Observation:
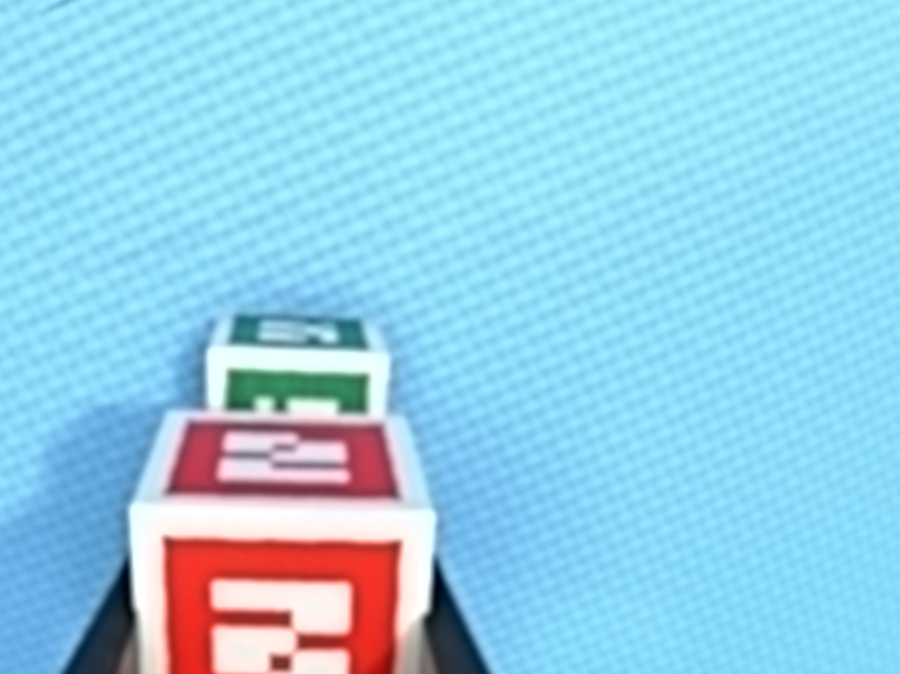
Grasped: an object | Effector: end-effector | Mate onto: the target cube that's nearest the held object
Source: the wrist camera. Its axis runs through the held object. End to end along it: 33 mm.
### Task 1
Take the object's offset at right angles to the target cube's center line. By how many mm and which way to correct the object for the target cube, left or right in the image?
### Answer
1.8 mm right
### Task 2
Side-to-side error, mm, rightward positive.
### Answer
-1.8 mm
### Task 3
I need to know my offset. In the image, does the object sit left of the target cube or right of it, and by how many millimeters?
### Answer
Left of it, 1.8 mm
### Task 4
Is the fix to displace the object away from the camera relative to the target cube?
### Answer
Yes
